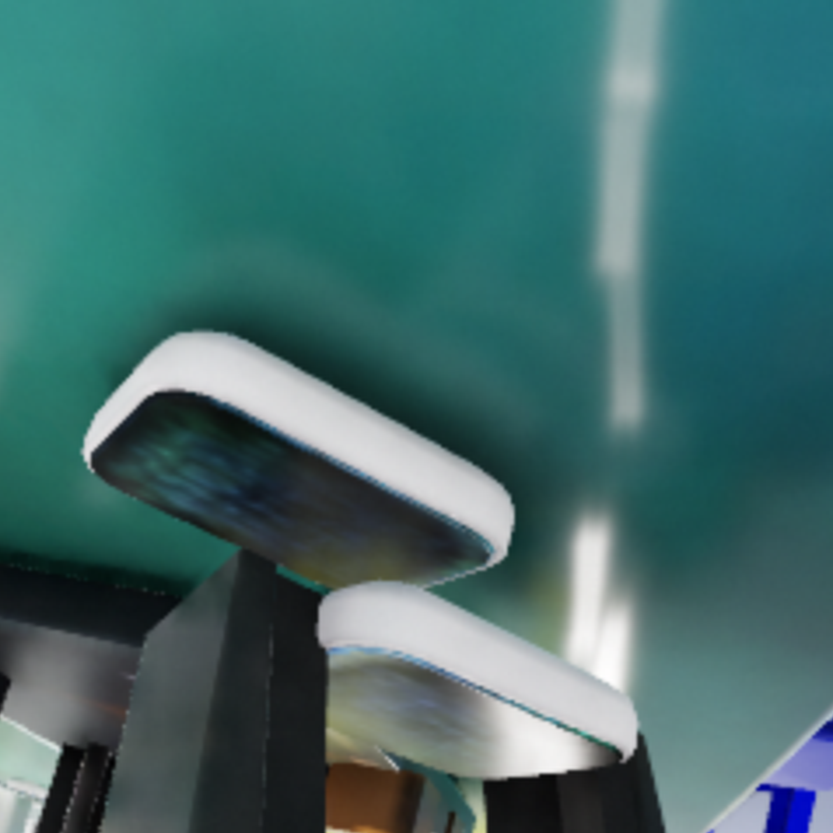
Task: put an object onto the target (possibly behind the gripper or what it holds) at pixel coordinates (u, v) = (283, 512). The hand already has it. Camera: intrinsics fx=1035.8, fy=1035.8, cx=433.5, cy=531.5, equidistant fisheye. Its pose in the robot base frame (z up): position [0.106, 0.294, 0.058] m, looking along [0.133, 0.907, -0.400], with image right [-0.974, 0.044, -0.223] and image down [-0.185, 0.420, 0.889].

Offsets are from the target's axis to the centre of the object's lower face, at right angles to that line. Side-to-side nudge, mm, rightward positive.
-23.8 mm
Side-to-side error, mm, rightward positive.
23.8 mm
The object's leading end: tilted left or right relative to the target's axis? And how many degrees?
Left, 2°
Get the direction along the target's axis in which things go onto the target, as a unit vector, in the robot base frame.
[0.00, 0.00, -1.00]
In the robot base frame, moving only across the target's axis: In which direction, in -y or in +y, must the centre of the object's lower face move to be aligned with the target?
-y
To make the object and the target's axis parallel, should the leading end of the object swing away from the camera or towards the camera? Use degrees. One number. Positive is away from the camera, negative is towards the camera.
-3
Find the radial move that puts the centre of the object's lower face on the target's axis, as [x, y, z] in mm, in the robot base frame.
[20.2, -20.2, 0.0]
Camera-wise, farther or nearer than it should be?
Farther
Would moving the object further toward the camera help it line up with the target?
Yes
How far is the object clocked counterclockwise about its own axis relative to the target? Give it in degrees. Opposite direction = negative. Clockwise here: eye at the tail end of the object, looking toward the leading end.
-5
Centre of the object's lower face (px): (443, 649)
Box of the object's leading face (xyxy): [254, 561, 632, 711]
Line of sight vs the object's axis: 70°
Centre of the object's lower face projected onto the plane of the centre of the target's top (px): (453, 606)
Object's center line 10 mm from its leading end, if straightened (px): (426, 721)
